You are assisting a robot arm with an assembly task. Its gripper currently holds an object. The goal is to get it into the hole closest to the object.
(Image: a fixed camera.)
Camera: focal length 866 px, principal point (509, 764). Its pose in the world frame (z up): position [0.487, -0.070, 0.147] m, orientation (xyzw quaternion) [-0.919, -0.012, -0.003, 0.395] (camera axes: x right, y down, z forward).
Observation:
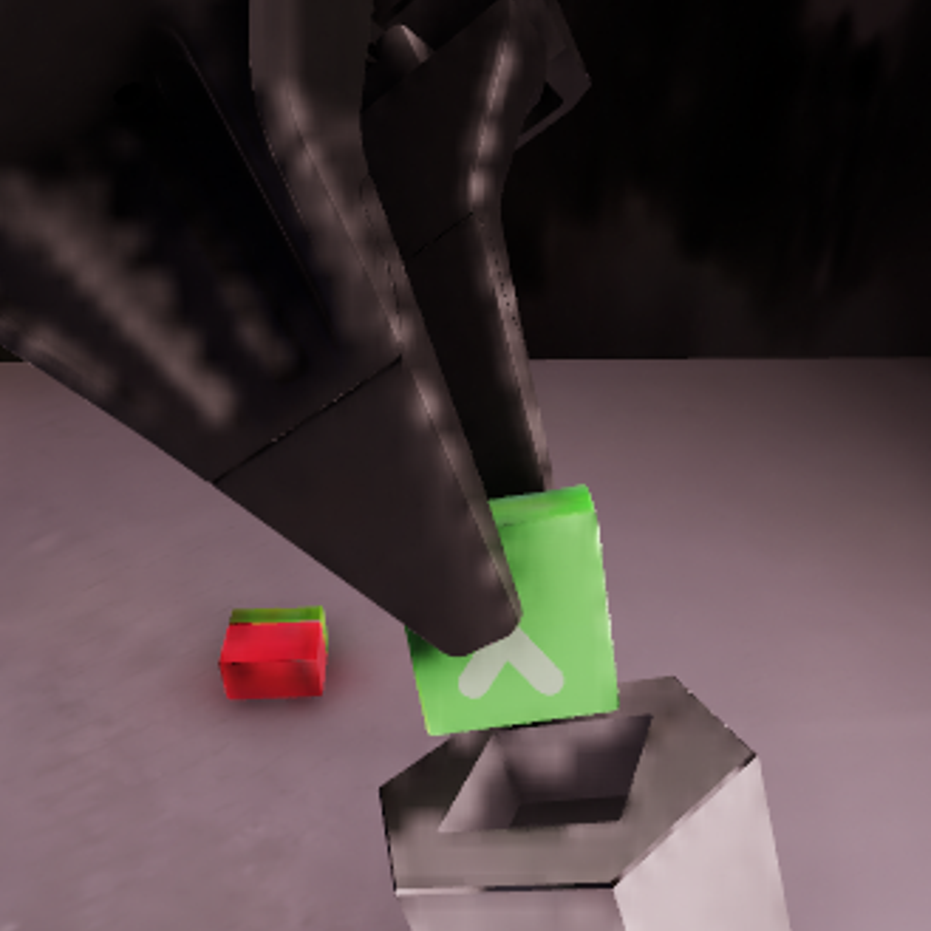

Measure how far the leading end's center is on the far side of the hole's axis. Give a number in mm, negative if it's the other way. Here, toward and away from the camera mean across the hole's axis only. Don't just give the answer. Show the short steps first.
Leading end at (525, 691), hole at (549, 771)
Gap along the axis ≈ 14.9 mm
Pushed straight in, it lands at (551, 772)
Its miss has a component of 1.6 px to the near side
Scale that way ≈ 3.12 px/mm
Offset = 1.6 / 3.12 = 0.5 mm
Answer: -0.5
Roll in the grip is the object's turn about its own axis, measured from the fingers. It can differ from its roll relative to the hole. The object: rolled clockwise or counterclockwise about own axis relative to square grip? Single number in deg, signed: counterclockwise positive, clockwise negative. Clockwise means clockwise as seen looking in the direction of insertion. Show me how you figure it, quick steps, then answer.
Across its leading end, its midline runs from (438, 703) to (613, 679)
Square in the fingers, that would run from (442, 697) to (613, 686)
So it's rolled about 13° counterclockwise
Answer: 13
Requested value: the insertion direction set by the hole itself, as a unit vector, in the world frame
[0.31, -0.21, -0.93]
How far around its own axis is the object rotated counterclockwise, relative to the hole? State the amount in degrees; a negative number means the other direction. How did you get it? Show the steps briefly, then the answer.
Across its leading end, its midline runs from (438, 703) to (613, 679)
Matched to the hole, that would run from (444, 694) to (611, 688)
So it's rolled about 17° counterclockwise
Answer: 17
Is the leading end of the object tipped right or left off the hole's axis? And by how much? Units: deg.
left, 8 deg
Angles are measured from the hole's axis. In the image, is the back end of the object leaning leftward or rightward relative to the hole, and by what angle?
Rightward, 8°
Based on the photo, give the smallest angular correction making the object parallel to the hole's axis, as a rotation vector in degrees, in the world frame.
[6, -7, 4]
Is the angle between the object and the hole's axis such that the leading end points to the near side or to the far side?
near side
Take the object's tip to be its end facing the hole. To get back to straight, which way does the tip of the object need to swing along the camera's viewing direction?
Away from the camera
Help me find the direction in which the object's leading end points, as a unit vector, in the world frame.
[0.18, -0.32, -0.93]
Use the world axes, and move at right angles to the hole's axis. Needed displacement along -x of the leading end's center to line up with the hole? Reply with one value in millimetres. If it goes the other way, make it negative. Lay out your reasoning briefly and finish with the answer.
Move right ≈ -0.3 mm, along [0.94, 0.20, 0.27]
Move to the far side ≈ 0.5 mm, along [-0.13, 0.96, -0.26]
x: -0.3 × 0.94 + 0.5 × -0.13 = -0.3 mm
Answer: 0.3
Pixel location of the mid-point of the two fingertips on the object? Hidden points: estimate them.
(516, 608)
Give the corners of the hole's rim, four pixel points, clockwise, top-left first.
(494, 731), (653, 713), (620, 821), (435, 833)
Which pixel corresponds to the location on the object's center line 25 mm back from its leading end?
(498, 526)
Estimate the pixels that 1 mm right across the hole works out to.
6.2
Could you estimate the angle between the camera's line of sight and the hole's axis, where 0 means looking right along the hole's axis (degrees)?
60 deg
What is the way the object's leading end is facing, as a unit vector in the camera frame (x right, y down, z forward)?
[0.16, 0.90, 0.41]
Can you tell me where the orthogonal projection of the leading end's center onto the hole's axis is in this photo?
(522, 691)
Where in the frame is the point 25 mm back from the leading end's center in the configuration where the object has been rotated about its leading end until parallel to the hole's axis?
(474, 535)
